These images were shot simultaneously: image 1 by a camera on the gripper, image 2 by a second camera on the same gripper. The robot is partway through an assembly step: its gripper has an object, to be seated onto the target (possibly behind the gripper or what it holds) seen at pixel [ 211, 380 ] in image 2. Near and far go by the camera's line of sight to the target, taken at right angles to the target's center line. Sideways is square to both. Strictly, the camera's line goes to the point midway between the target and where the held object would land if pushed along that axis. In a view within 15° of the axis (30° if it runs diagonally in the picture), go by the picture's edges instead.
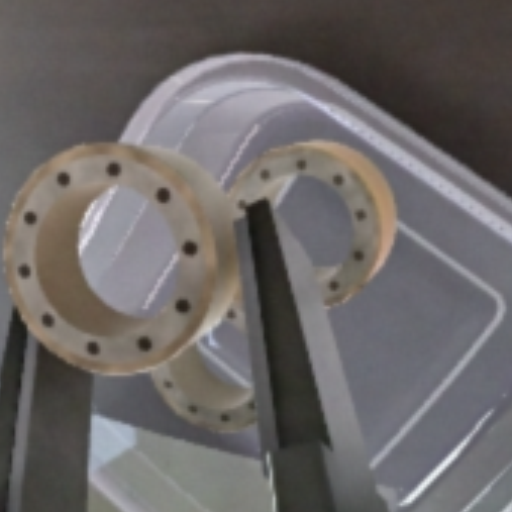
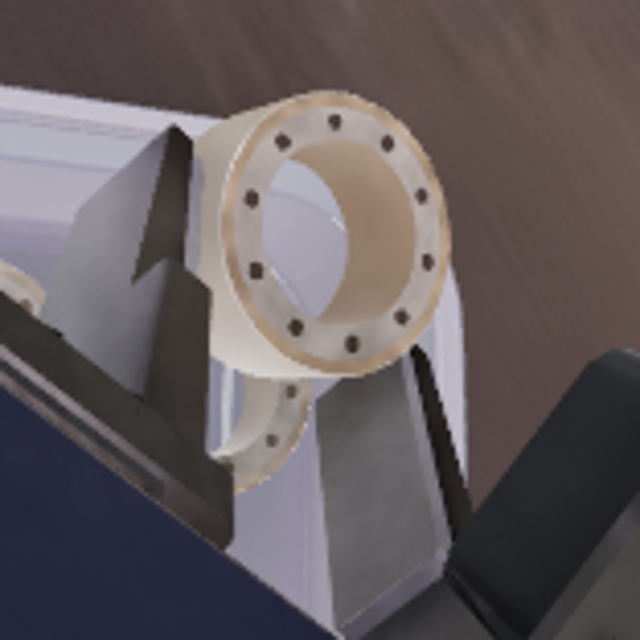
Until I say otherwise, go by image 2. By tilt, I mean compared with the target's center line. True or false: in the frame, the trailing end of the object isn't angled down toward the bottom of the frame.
False

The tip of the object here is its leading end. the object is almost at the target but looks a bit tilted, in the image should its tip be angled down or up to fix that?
its tip should be angled down.

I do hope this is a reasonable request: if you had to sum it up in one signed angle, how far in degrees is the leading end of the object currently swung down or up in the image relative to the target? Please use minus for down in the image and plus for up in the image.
+9°

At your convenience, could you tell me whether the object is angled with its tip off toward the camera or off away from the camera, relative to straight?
Toward

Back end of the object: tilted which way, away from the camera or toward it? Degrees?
Away from the camera, 7°

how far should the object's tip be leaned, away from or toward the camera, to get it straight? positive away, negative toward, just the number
+7°

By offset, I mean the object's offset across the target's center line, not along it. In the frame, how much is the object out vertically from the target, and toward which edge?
17.0 mm, toward the top edge
